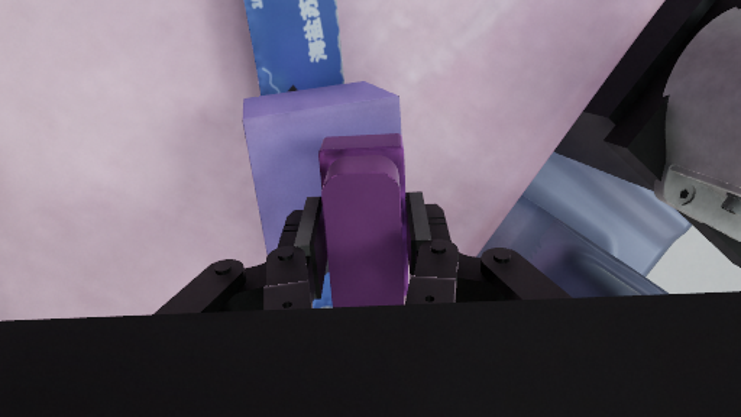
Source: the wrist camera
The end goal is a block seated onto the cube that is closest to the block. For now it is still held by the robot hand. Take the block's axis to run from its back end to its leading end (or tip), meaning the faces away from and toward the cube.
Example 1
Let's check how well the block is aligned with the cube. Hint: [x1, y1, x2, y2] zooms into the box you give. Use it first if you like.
[80, 0, 460, 380]
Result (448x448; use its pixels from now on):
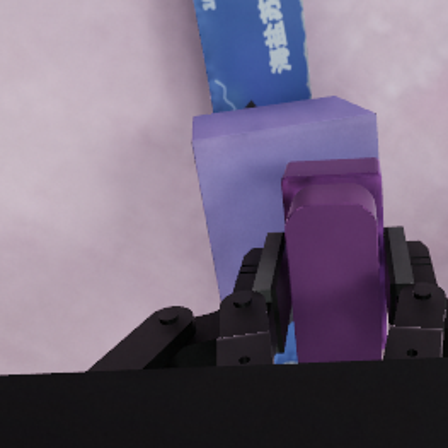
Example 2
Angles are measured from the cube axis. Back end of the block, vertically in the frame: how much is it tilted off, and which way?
4°, down
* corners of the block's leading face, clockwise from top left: (286, 161), (379, 156), (385, 323), (301, 326)
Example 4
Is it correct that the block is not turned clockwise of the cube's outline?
No
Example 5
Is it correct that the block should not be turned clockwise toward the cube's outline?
Yes
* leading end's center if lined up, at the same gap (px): (312, 239)
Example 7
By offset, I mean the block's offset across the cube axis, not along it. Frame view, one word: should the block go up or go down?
up
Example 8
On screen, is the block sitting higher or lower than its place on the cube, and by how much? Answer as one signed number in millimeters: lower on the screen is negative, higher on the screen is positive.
-4 mm
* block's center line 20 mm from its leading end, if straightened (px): (352, 266)
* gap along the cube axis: 30 mm
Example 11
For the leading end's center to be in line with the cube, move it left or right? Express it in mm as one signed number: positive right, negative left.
-9
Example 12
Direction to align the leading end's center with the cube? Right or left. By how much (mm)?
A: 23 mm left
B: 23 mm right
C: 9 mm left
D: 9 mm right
C
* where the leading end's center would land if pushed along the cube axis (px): (320, 222)
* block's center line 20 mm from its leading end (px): (336, 271)
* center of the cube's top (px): (298, 215)
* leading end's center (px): (338, 246)
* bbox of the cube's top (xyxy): [190, 112, 390, 313]
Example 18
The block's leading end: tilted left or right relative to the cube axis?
right
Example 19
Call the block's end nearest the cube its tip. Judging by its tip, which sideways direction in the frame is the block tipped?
Right
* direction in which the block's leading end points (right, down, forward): [0.02, -0.39, 0.92]
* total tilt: 15°
